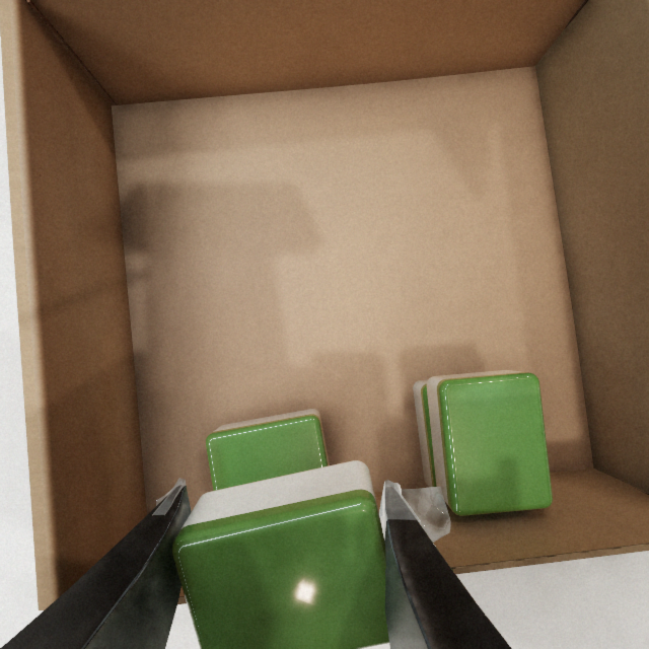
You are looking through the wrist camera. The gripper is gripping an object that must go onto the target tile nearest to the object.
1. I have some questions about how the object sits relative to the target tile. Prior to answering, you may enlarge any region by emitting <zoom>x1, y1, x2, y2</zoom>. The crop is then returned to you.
<zoom>150, 349, 450, 649</zoom>
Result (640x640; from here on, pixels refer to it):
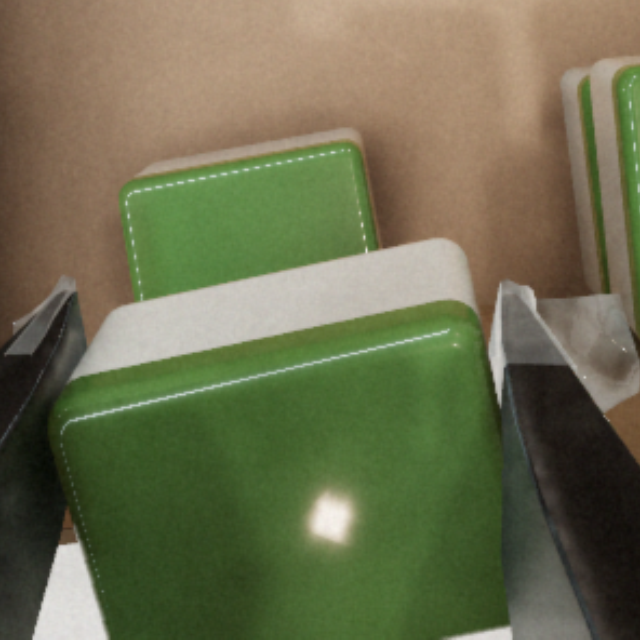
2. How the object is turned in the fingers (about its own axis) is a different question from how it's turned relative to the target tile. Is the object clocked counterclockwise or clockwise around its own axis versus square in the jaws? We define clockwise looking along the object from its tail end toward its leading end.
Counterclockwise
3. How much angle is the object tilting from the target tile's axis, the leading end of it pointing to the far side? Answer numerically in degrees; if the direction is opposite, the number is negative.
-9
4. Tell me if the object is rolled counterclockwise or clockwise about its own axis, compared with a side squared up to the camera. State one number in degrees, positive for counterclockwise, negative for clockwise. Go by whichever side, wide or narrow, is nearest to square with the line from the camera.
+21
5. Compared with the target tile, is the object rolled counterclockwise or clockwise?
Counterclockwise
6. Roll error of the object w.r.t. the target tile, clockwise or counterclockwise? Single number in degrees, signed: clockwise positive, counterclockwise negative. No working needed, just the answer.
-3
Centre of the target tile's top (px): [252, 257]
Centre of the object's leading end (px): [311, 391]
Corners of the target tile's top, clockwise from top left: [114, 186], [359, 143], [391, 329], [143, 373]
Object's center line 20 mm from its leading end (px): [295, 510]
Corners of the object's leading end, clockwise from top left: [105, 303], [457, 228], [514, 477], [171, 547]
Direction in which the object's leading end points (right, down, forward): [0.01, -0.11, 0.99]
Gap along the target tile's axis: 48 mm
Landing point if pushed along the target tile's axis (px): [329, 271]
